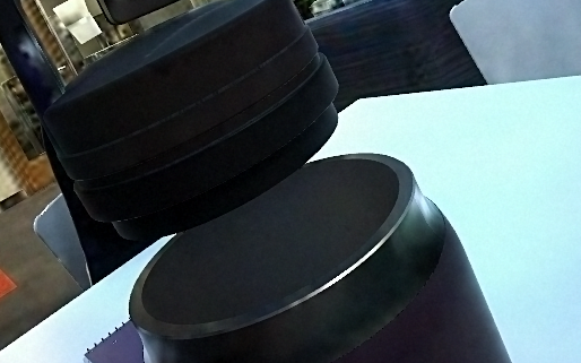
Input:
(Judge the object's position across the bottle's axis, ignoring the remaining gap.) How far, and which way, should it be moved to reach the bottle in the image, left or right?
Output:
2.3 mm right
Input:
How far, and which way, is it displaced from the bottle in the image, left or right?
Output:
2.3 mm left
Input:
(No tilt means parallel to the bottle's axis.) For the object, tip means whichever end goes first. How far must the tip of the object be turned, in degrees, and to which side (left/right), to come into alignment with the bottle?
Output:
2 degrees, left
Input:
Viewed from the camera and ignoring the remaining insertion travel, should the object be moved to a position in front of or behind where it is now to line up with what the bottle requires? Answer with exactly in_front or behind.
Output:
in_front
